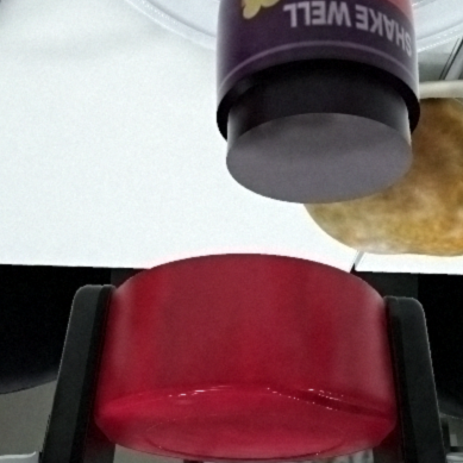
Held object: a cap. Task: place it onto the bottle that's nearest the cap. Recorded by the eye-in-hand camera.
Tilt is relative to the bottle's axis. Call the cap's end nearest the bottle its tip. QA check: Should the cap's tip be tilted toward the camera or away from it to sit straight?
The tip should be tilted 7° toward the camera.

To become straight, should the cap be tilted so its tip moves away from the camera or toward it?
It should be tilted so its tip moves toward the camera.

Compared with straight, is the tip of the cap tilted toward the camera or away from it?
The tip is tilted 7° away from the camera.

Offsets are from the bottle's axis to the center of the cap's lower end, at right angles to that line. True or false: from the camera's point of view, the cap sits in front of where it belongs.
True

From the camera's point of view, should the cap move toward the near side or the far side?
Toward the far side.

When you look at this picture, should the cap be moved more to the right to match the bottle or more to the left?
right
